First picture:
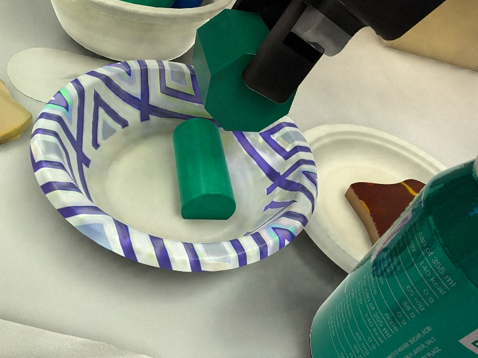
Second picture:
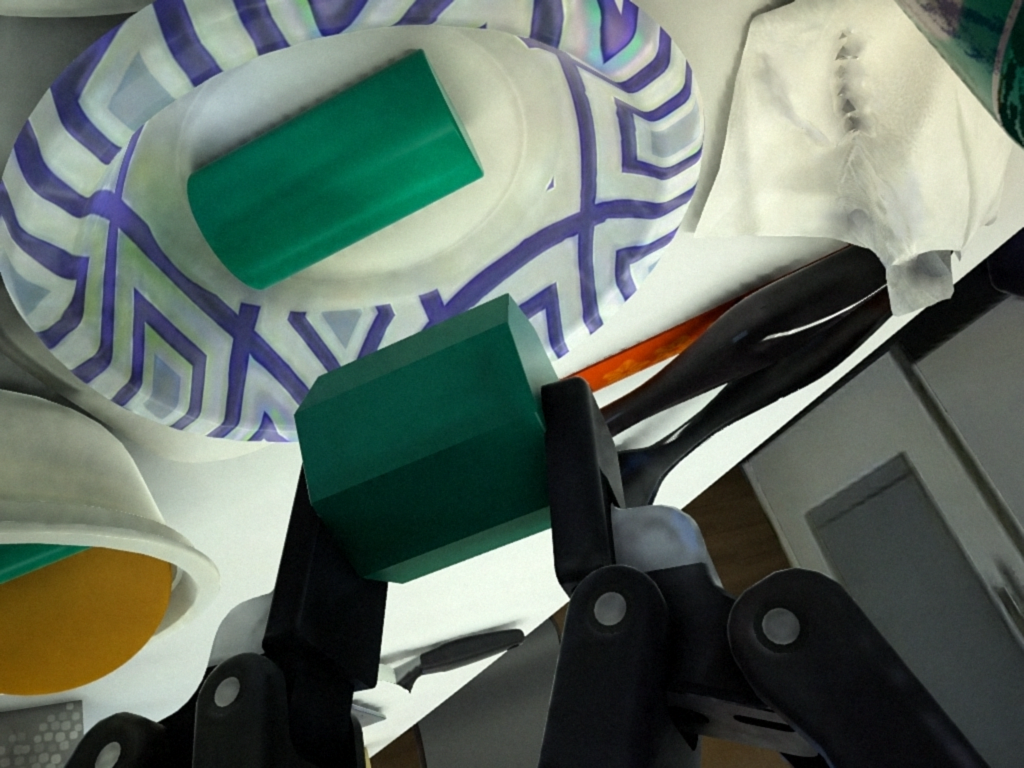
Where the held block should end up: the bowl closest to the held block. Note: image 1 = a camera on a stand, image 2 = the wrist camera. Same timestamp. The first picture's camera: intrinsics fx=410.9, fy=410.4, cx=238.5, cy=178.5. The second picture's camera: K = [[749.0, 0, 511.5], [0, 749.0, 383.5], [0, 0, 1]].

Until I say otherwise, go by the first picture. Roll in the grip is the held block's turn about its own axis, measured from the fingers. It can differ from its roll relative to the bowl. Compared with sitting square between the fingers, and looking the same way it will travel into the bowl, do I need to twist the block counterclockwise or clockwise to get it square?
counterclockwise
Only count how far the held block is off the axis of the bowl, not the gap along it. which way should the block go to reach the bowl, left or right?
left
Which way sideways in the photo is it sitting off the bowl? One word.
right
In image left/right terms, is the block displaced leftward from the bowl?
No
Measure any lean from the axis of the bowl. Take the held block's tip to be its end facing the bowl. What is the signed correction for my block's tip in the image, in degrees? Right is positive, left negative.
-3°
